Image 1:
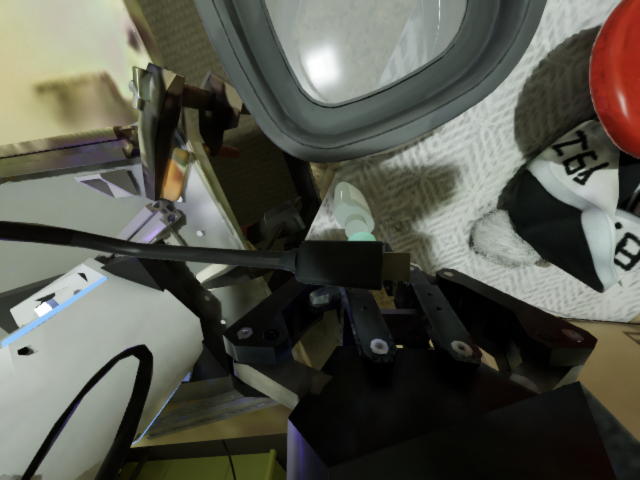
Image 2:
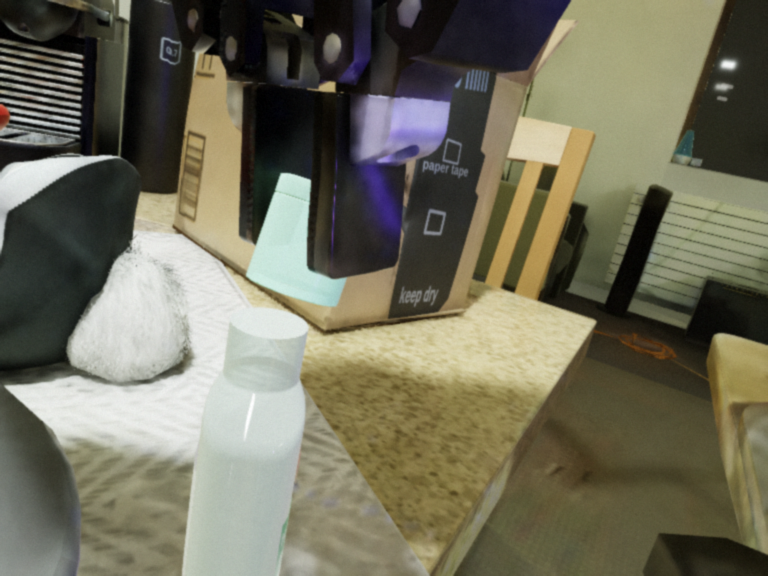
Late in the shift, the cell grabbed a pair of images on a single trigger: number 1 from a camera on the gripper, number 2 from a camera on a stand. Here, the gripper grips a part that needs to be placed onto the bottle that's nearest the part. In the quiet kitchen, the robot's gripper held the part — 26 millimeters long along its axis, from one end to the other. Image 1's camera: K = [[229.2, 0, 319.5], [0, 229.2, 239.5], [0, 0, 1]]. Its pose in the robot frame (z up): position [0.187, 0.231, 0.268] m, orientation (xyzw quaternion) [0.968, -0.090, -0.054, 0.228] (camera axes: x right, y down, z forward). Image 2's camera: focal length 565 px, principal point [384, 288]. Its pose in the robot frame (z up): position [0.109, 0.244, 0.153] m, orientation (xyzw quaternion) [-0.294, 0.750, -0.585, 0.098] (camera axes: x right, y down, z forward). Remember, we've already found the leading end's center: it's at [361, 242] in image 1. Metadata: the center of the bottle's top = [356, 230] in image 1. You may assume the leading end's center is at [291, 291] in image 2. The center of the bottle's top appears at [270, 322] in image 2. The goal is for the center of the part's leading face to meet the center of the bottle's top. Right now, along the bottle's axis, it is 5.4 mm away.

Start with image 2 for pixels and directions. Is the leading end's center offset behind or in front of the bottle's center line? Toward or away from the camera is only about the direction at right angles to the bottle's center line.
behind

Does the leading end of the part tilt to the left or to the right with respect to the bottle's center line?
left

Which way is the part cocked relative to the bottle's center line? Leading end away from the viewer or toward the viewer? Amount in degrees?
toward, 12 degrees

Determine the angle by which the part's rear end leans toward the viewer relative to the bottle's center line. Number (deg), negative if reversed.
-12

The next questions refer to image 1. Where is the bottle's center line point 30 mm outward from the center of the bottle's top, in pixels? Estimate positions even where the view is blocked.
[359, 249]

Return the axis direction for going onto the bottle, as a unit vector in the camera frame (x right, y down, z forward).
[0.06, -0.45, 0.89]

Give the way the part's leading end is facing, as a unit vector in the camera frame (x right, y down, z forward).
[0.00, -0.67, 0.74]

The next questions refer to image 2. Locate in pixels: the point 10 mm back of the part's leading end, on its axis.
[305, 251]

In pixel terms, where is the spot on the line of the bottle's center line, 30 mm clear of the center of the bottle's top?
[289, 191]

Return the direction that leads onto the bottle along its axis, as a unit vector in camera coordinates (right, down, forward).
[-0.20, 0.93, 0.30]

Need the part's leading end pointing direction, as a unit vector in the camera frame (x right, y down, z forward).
[-0.34, 0.94, 0.06]

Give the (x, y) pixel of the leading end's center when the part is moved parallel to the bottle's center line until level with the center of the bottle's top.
[288, 312]

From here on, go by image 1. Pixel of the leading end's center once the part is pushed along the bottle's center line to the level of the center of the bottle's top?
[360, 239]

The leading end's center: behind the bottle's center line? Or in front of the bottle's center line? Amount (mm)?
behind, 8.5 mm

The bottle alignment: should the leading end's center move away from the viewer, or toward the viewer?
toward
